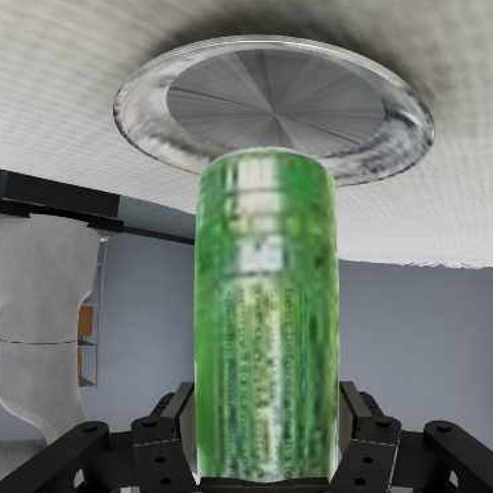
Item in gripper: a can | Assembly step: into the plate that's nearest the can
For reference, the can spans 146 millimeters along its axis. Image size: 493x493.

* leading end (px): (265, 172)
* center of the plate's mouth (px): (272, 140)
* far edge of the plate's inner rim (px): (267, 185)
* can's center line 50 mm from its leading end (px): (266, 289)
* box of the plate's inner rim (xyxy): [119, 46, 427, 187]
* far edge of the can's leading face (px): (264, 194)
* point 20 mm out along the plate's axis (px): (268, 182)
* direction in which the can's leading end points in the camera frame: [-0.01, -1.00, 0.03]
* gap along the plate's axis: 15 mm
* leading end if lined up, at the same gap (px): (269, 172)
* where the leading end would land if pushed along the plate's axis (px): (268, 140)
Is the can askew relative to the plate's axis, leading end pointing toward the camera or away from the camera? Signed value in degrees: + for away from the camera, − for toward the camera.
5
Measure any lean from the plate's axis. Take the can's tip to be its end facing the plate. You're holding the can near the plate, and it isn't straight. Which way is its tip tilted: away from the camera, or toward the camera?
away
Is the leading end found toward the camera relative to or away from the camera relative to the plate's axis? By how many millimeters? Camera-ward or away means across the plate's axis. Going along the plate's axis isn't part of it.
away, 1 mm
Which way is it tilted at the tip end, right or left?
left
